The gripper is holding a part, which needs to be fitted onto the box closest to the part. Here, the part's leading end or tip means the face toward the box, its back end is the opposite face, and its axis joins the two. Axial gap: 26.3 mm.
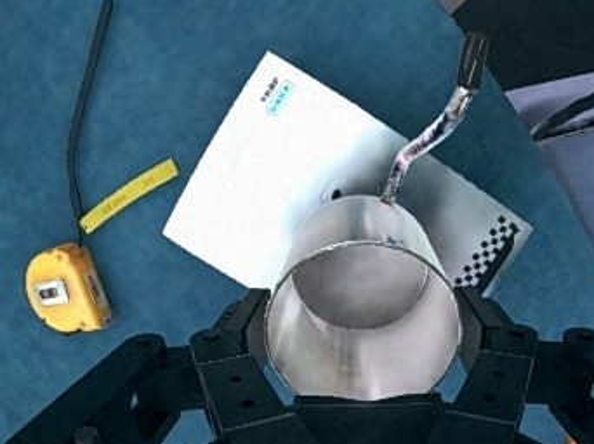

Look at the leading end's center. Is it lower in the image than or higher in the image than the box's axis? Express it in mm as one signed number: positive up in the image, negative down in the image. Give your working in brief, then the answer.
Leading end at (360, 265), box at (352, 232)
Gap along the axis ≈ 26.3 mm
Pushed straight on, it lands at (356, 251)
Its miss has a component of 18.6 px down in the image
Scale that way ≈ 1.74 px/mm
Offset = 18.6 / 1.74 = 10.7 mm
Answer: -10.7
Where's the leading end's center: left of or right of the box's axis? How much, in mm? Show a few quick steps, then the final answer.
Leading end at (360, 265), box at (352, 232)
Gap along the axis ≈ 26.3 mm
Pushed straight on, it lands at (356, 251)
Its miss has a component of 4.2 px right
Scale that way ≈ 1.8 px/mm
Offset = 4.2 / 1.8 = 2.3 mm
Answer: Right, 2.3 mm
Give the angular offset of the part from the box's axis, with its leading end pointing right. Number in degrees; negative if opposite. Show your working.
Leading end at (360, 265)
50 mm back along its center line: (362, 303)
If it were straight, that would be at (370, 304)
The difference has a component of 8.6 px left
At about 2.61 px/mm, that's 8.6 / 2.61 = 3.3 mm
Its back end leans asin(3.3 / 50) = 4° that way, so its leading end points right
Answer: +4
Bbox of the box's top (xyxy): [161, 49, 535, 382]
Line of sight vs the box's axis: 14 deg
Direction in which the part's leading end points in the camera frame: [-0.01, -0.15, 0.99]
